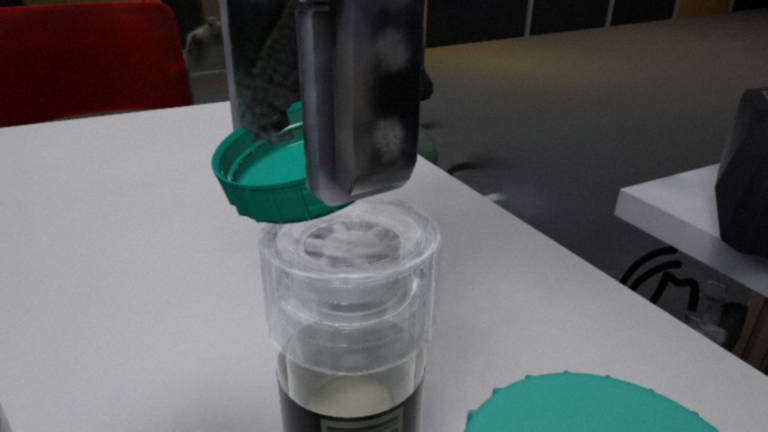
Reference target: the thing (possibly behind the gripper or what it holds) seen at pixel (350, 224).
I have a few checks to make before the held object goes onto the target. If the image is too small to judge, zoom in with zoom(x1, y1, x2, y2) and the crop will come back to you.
zoom(120, 40, 460, 380)
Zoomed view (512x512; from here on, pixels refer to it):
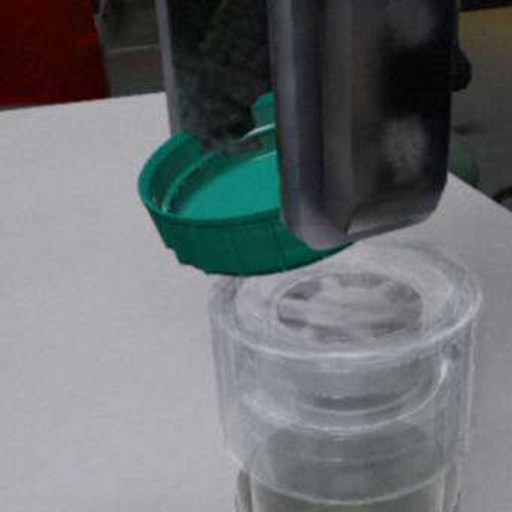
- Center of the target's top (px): x=347, y=277
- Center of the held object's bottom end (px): x=287, y=208
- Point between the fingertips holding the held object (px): x=287, y=183
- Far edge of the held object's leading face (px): x=286, y=152
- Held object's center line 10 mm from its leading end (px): x=270, y=154
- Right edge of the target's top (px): x=456, y=273
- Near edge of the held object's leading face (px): x=290, y=279
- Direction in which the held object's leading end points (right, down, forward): [0.20, 0.79, 0.58]
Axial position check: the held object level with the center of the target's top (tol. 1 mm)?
No
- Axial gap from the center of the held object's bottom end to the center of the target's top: 13 mm
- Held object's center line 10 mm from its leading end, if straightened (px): x=284, y=149
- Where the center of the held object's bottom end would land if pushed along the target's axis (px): x=291, y=279
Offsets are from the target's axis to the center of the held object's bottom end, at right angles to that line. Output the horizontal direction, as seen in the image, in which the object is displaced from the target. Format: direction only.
left
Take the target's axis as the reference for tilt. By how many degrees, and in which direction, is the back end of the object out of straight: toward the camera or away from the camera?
7°, toward the camera
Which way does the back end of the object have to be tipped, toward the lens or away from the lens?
Away from the lens
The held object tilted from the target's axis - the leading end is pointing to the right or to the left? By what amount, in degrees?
Right, 13°
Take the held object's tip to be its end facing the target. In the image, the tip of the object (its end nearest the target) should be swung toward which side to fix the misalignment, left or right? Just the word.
left
